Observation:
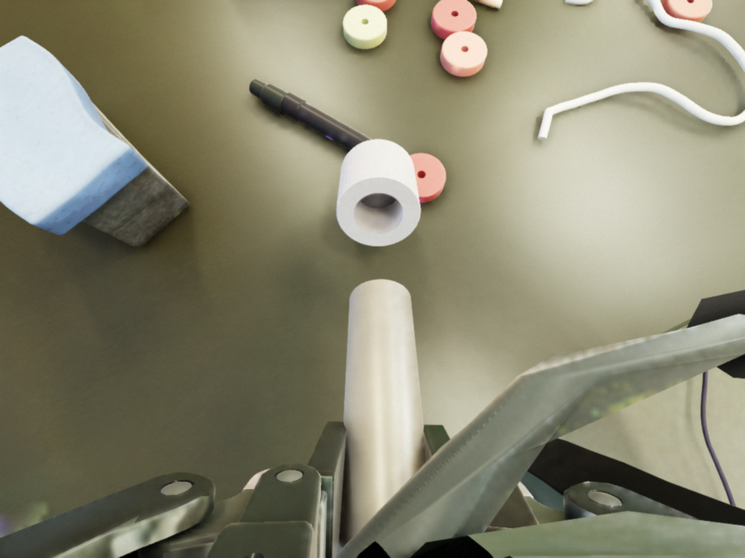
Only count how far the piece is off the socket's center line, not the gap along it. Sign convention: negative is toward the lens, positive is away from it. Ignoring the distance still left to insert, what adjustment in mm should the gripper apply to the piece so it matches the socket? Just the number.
8.9
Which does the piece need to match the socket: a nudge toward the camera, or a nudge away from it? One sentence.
It needs a nudge away from the camera.
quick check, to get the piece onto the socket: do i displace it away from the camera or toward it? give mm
away from the camera, 8.9 mm
